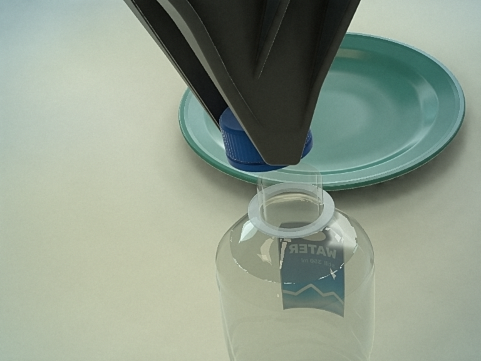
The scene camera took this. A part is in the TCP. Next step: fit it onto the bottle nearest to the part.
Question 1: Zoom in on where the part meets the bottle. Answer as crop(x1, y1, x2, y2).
crop(200, 100, 370, 270)
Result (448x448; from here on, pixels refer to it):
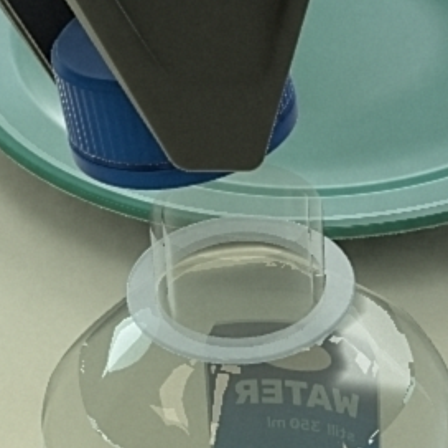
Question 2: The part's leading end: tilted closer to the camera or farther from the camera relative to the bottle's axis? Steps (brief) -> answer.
Leading end at (184, 130)
10 mm back along its center line: (170, 63)
If it were straight, that would be at (180, 66)
The difference has a component of 5.2 px farther from the camera
At about 4.37 px/mm, that's 5.2 / 4.37 = 1.2 mm
Its rear end leans asin(1.2 / 10) = 7° that way, so its leading end points closer to the camera
Final answer: Closer
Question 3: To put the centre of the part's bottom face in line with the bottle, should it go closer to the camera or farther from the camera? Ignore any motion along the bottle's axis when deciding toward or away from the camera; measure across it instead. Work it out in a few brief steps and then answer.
Leading end at (184, 130), bottle at (235, 212)
Gap along the axis ≈ 19.9 mm
Pushed straight on, it lands at (194, 251)
Its miss has a component of 35.5 px closer to the camera
Scale that way ≈ 4.5 px/mm
Offset = 35.5 / 4.5 = 7.9 mm
Final answer: Farther
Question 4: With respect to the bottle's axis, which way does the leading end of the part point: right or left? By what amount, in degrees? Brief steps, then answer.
Leading end at (184, 130)
10 mm back along its center line: (170, 63)
If it were straight, that would be at (180, 66)
The difference has a component of 9.8 px left
At about 7.8 px/mm, that's 9.8 / 7.8 = 1.3 mm
Its rear end leans asin(1.3 / 10) = 7° that way, so its leading end points right
Final answer: Right, 7°
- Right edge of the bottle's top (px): (323, 206)
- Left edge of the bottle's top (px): (148, 218)
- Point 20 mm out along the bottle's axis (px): (228, 92)
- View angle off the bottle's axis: 53°
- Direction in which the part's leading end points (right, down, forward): [0.21, 0.85, 0.49]
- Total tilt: 10°
